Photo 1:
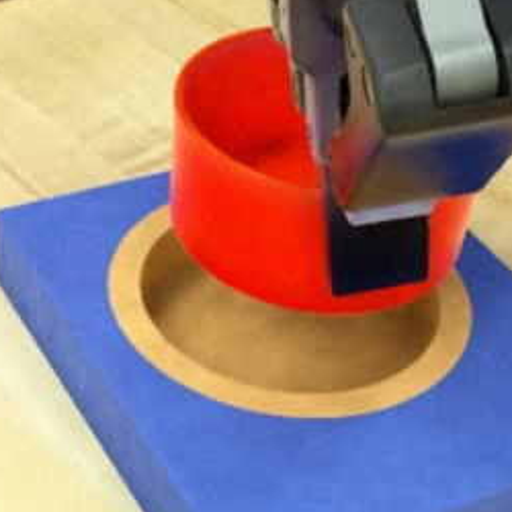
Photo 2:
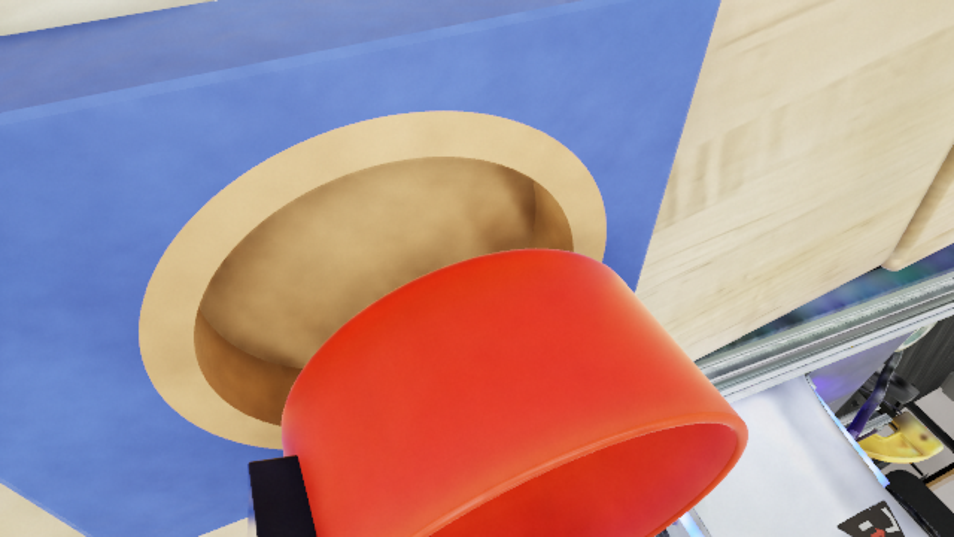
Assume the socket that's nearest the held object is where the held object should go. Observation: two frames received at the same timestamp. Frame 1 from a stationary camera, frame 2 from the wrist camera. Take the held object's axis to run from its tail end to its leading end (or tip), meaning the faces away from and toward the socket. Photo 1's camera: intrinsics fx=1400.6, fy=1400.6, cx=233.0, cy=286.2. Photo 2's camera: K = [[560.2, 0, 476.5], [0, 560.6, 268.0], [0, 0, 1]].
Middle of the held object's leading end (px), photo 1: (314, 226)
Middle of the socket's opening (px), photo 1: (290, 289)
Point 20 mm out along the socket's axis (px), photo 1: (300, 222)
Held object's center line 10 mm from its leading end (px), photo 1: (319, 192)
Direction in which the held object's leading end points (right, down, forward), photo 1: [-0.10, 0.77, 0.63]
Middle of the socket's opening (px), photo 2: (405, 318)
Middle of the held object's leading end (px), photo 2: (466, 376)
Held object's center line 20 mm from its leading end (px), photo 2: (508, 467)
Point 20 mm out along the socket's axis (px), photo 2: (440, 405)
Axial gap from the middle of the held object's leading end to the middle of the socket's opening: 10.4 mm
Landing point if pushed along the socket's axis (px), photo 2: (448, 336)
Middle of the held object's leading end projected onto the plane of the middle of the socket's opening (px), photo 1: (308, 259)

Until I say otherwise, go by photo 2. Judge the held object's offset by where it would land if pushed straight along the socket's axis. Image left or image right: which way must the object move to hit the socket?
Image left

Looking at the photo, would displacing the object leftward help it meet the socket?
Yes

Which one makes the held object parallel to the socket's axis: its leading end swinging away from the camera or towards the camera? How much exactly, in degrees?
1 deg away

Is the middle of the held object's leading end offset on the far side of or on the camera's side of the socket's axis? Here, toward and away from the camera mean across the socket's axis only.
Far side
